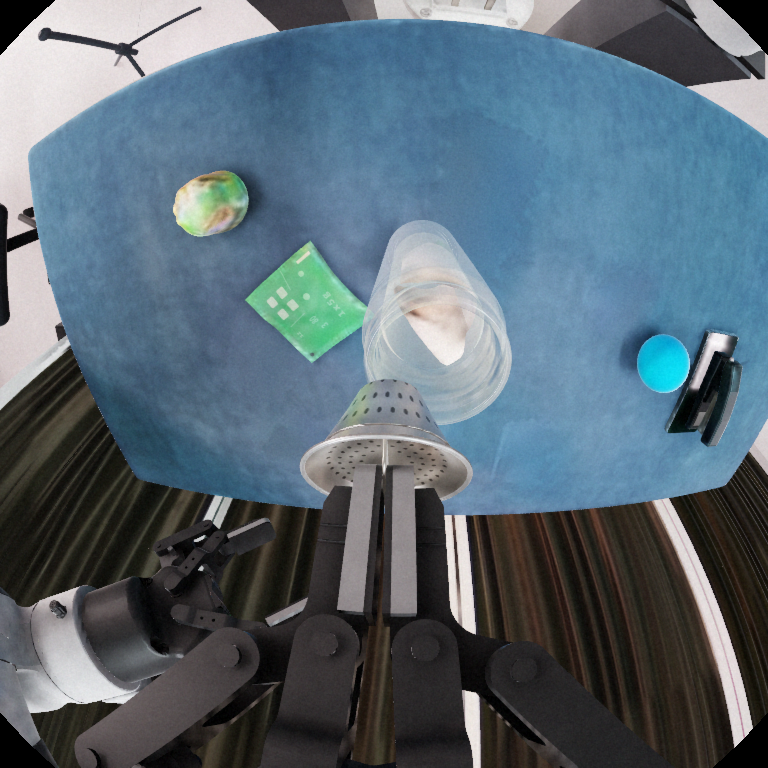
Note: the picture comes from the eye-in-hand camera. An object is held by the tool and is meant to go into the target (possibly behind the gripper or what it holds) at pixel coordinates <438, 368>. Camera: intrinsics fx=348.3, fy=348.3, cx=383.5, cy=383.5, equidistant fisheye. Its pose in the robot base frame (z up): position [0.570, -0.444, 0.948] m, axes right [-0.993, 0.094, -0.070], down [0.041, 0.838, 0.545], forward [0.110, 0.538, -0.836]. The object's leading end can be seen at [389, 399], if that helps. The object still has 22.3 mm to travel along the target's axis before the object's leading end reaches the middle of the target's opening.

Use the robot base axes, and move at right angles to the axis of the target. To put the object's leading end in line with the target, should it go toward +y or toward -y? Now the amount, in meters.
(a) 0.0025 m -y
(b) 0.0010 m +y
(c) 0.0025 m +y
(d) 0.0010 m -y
c
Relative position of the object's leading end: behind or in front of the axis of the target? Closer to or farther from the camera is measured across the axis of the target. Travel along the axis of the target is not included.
in front
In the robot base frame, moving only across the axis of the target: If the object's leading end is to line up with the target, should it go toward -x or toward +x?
-x
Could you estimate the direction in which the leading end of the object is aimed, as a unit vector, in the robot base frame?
[-0.01, -0.30, -0.95]
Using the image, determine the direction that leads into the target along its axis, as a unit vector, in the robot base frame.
[0.00, 0.00, -1.00]
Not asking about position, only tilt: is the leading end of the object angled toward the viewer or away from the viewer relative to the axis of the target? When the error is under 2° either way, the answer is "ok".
toward
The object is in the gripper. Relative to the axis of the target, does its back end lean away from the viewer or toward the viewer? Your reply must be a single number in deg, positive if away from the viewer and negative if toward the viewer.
17
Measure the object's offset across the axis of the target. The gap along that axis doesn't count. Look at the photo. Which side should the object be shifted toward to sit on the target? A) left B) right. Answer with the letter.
B
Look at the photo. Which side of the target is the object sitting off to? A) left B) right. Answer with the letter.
A
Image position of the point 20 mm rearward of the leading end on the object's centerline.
[386, 457]
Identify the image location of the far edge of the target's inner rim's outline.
[437, 420]
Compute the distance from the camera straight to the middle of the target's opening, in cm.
12.8 cm
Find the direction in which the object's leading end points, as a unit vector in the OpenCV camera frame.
[0.05, -0.77, 0.64]
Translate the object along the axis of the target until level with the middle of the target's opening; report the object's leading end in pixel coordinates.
[393, 364]
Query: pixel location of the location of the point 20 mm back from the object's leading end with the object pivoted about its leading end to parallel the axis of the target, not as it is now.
[385, 443]
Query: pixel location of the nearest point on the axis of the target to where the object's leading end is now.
[442, 404]
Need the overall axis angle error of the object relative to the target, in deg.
17
